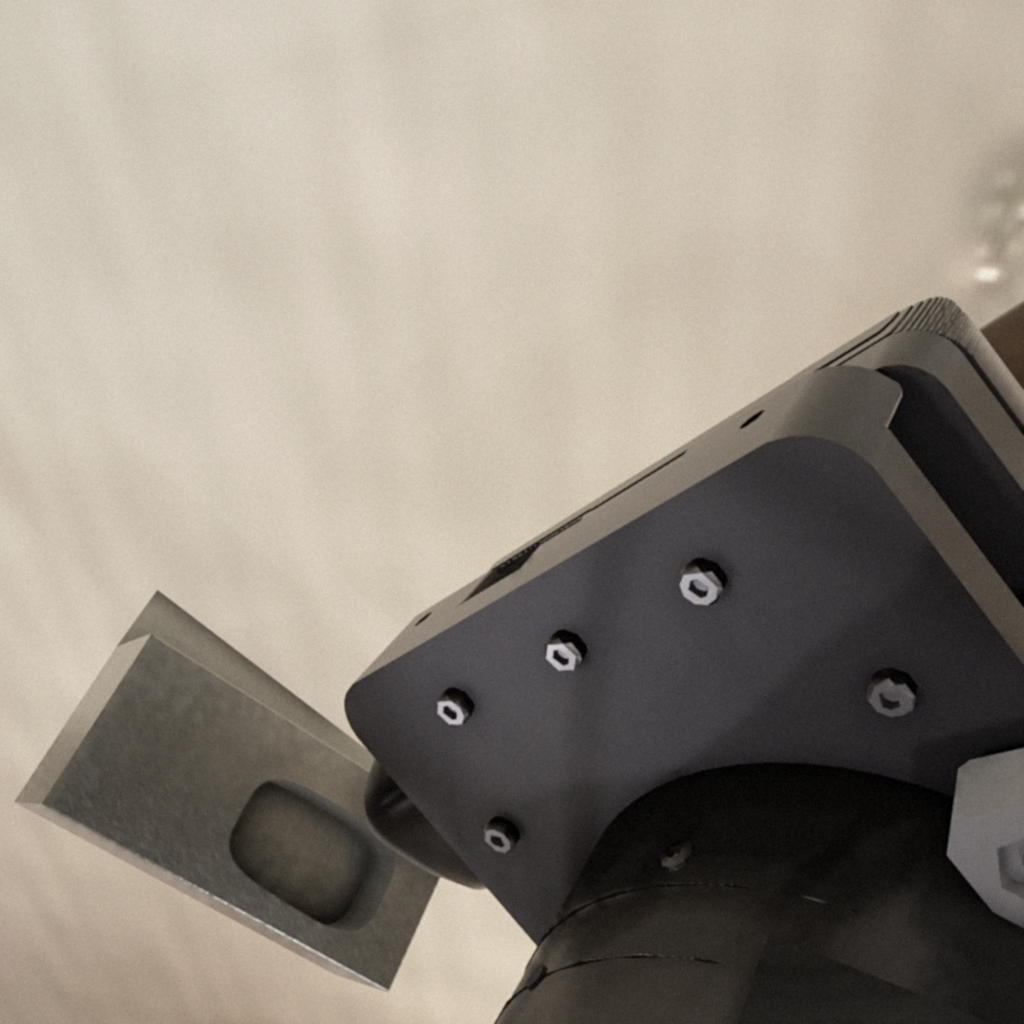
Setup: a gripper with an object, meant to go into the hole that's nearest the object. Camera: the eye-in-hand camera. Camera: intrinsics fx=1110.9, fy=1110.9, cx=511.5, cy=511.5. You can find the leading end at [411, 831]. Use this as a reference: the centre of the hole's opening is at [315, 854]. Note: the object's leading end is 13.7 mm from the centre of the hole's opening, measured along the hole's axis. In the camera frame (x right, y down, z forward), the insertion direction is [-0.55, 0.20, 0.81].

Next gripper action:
Swing the object's rear end 21° down in the image and 9° toward the camera, pivoting on its leading end. Move the object 7 mm down in the image and 17 mm toward the camera. Then slide it straight in.
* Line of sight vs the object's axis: 43°
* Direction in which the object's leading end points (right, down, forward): [-0.66, 0.50, 0.57]
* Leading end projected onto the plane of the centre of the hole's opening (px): [384, 829]
